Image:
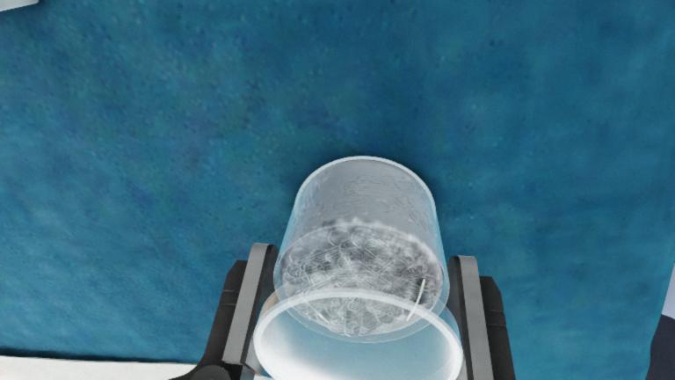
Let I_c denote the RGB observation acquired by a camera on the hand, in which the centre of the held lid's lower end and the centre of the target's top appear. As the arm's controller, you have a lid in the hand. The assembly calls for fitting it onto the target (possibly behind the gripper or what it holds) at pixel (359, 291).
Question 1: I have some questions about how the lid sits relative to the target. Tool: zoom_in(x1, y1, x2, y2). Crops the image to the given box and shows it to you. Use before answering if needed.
zoom_in(250, 80, 550, 380)
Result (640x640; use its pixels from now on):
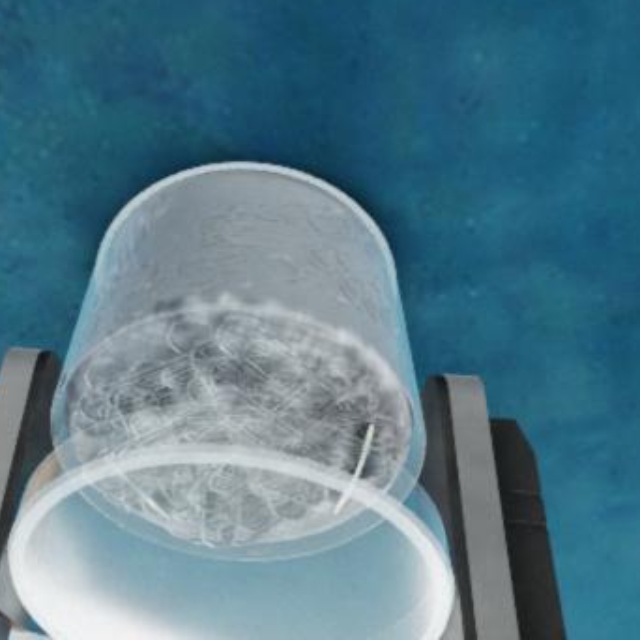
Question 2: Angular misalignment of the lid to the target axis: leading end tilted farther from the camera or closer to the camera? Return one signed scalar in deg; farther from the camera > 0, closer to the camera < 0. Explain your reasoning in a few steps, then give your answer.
Leading end at [227, 550]
10 mm back along its center line: [222, 618]
If it were straight, that would be at [223, 618]
The difference has a component of 0.5 px farther from the camera
At about 4.24 px/mm, that's 0.5 / 4.24 = 0.1 mm
Its rear end leans asin(0.1 / 10) = 1° that way, so its leading end points closer to the camera
So: -1
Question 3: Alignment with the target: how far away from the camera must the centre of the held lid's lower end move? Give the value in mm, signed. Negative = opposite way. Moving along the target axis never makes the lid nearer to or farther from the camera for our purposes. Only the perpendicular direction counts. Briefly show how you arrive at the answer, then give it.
Leading end at [227, 550], target at [233, 452]
Gap along the axis ≈ 15.3 mm
Pushed straight on, it lands at [233, 463]
Its miss has a component of 11.2 px farther from the camera
Scale that way ≈ 4.3 px/mm
Offset = 11.2 / 4.3 = 2.6 mm
So: -2.6
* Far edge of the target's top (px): [227, 563]
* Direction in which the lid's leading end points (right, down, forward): [0.11, -0.58, 0.81]
